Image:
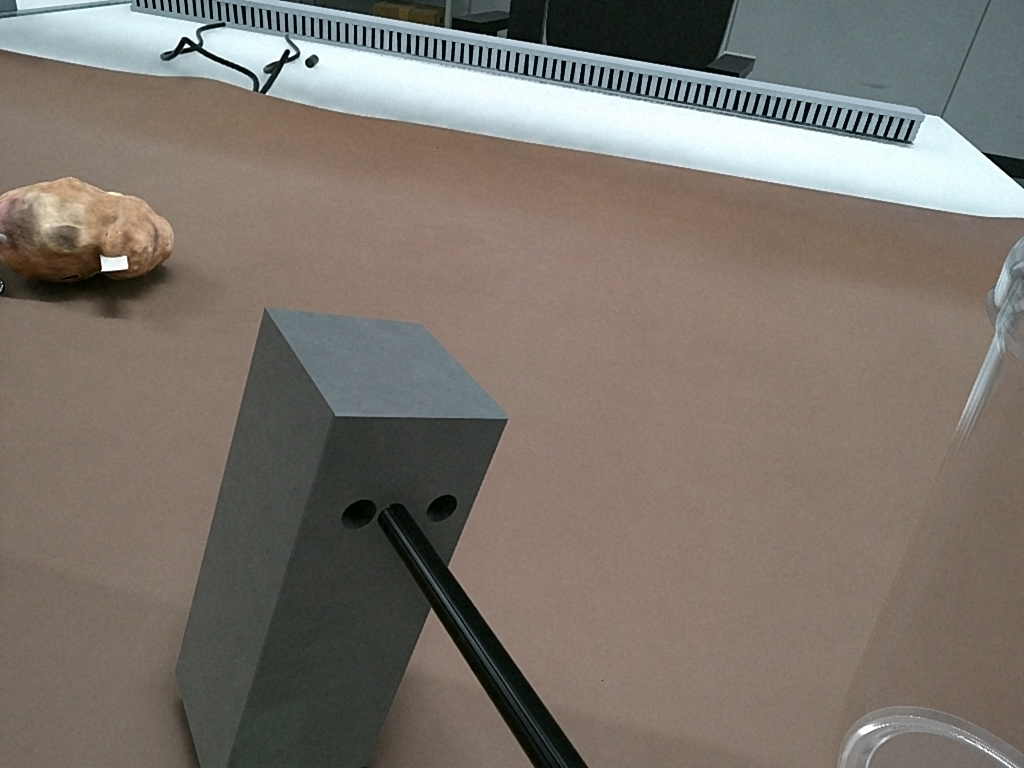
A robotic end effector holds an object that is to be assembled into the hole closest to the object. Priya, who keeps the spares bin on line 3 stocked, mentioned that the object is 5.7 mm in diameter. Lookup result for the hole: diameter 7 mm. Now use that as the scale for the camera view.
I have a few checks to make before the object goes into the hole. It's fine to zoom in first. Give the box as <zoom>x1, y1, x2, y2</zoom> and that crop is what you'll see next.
<zoom>280, 420, 500, 640</zoom>
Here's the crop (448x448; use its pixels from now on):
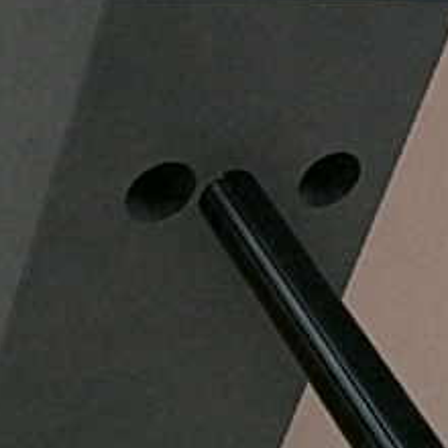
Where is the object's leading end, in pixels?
(228, 196)
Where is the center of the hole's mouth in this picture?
(161, 192)
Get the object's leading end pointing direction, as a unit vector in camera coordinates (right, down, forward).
[-0.51, -0.47, 0.72]
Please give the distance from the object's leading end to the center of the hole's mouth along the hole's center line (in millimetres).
6.0 mm
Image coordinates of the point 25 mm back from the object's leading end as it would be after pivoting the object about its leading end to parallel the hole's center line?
(358, 397)
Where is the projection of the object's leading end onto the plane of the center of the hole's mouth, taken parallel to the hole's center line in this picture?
(201, 154)
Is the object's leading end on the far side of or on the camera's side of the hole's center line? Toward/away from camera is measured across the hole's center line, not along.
camera's side
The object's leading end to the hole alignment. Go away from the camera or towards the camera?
away
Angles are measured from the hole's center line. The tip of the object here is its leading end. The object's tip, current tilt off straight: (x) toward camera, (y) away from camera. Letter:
y
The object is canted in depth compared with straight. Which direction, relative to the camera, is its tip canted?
Away from the camera
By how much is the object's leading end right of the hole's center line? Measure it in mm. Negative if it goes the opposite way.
4.9
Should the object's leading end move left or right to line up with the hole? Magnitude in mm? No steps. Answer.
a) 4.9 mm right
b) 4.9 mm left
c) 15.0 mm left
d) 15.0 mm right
b
